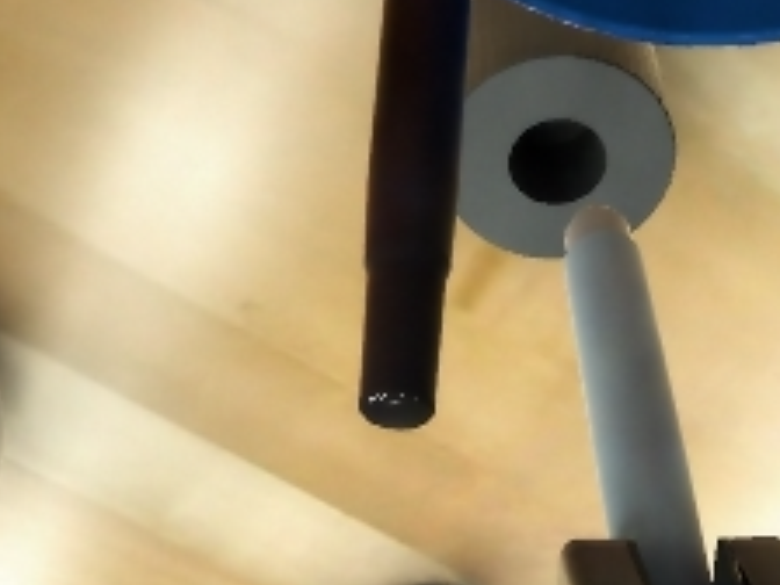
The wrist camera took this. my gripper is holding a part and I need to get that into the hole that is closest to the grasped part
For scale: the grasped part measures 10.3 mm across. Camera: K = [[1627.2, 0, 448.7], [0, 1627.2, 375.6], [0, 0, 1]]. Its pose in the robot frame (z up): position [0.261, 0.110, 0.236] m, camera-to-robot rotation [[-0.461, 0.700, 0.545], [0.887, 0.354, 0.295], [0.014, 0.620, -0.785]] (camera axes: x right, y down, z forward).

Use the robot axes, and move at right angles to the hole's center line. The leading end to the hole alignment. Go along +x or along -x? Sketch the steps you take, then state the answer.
Move right ≈ -3.9 mm, along [-0.60, 0.80, 0.00]
Move farther from the camera ≈ 2.2 mm, along [0.80, 0.60, 0.00]
x: -3.9 × -0.6 + 2.2 × 0.8 = 4.1 mm
Answer: +x
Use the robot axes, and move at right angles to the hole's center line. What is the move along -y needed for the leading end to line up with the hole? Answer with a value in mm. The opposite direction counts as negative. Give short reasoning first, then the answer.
Move right ≈ -3.9 mm, along [-0.60, 0.80, 0.00]
Move farther from the camera ≈ 2.2 mm, along [0.80, 0.60, 0.00]
y: -3.9 × 0.8 + 2.2 × 0.6 = -1.8 mm
Answer: 1.8
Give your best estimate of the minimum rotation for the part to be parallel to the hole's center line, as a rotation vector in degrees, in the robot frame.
[1, 1, 0]
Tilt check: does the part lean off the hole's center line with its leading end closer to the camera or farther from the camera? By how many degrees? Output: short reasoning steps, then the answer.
If it were straight, the part would be seen about 33° from end-on
It's seen about 33° from end-on
Its back end leans 33 - 33 = 0°
Answer: 0 degrees
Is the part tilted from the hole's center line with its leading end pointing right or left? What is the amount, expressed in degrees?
left, 1 degree
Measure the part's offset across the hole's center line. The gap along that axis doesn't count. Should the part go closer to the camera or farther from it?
Farther
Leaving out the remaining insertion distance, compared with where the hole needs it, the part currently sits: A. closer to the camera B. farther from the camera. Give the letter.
A
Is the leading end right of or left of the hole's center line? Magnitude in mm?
right, 3.9 mm
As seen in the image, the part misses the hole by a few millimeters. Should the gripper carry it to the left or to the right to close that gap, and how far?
To the left, 3.9 mm
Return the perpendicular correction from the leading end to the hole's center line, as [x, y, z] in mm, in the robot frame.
[4.1, -1.8, 0.0]
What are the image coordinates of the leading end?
[591, 203]
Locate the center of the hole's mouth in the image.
[557, 162]
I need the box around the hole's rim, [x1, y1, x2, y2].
[508, 119, 606, 204]
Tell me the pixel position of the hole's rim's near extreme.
[551, 119]
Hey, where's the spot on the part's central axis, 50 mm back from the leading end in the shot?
[635, 437]
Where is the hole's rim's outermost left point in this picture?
[508, 169]
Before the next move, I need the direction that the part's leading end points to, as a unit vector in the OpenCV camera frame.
[-0.03, -0.61, 0.79]
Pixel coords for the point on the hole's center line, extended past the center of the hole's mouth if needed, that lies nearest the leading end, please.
[565, 221]
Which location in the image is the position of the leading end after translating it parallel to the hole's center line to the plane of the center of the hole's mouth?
[582, 145]
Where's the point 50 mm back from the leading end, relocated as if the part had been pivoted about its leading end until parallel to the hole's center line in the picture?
[627, 440]
